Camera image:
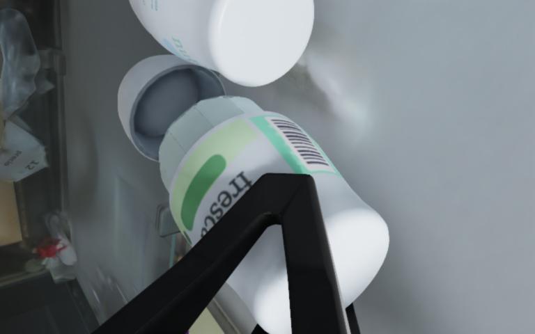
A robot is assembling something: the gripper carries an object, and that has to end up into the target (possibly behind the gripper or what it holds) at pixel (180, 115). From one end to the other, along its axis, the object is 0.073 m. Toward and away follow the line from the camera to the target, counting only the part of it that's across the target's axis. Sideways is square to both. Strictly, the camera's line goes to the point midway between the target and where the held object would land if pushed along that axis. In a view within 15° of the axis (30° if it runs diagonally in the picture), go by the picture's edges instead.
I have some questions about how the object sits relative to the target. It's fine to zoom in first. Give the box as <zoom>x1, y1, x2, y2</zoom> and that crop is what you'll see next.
<zoom>0, 0, 320, 320</zoom>
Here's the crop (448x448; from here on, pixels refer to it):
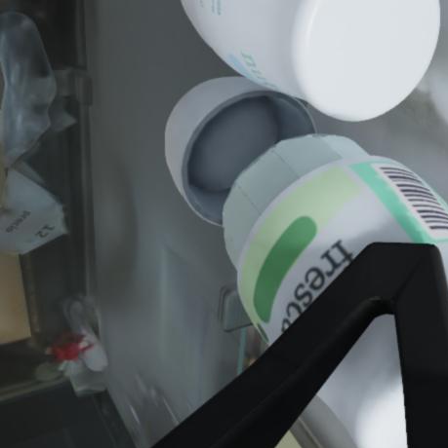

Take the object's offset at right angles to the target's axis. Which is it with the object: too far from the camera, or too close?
Too close to the camera, 18.5 mm.

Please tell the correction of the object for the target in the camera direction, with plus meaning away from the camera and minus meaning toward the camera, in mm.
+18.5 mm

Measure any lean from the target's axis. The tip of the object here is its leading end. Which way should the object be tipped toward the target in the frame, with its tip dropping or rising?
dropping

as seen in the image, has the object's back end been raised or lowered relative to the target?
it's been lowered.

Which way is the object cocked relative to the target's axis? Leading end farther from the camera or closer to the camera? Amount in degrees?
Farther, 1°

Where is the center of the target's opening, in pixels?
(253, 161)

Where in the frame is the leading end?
(300, 207)

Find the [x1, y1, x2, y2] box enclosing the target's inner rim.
[187, 96, 312, 220]

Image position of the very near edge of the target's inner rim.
(207, 121)

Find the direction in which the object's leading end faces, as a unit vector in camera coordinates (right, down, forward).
[-0.53, -0.55, 0.65]

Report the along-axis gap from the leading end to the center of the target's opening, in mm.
52.5 mm

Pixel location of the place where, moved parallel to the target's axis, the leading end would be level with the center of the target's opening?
(217, 132)
